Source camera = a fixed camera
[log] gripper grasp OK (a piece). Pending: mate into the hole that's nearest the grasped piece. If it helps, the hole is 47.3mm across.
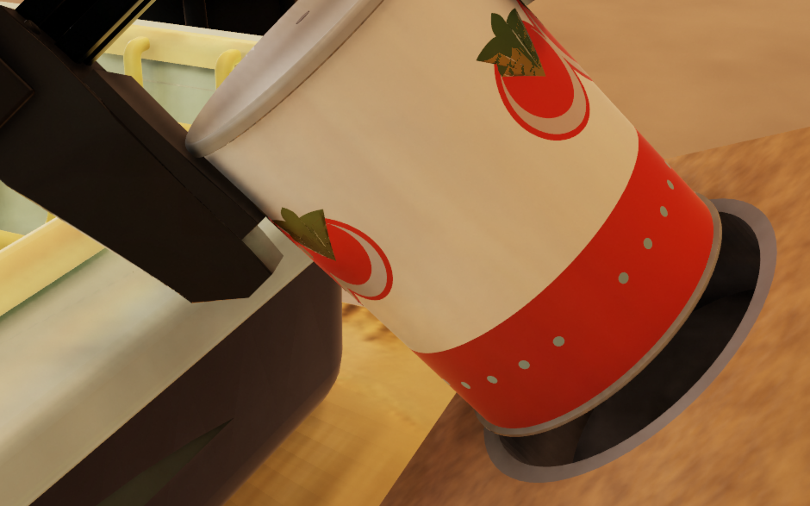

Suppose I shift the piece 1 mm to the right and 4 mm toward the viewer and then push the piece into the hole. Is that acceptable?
Yes. It's already straight, so go ahead.
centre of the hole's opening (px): (621, 332)
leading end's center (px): (592, 309)
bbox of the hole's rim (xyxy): [496, 211, 760, 466]
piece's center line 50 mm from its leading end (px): (353, 68)
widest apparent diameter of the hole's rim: 329 px
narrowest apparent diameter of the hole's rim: 157 px
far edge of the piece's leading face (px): (549, 264)
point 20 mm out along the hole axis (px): (531, 239)
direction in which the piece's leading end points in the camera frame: [0.68, 0.67, 0.29]
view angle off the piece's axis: 64 degrees
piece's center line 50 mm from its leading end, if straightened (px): (355, 65)
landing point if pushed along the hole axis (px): (609, 327)
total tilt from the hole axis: 1 degree
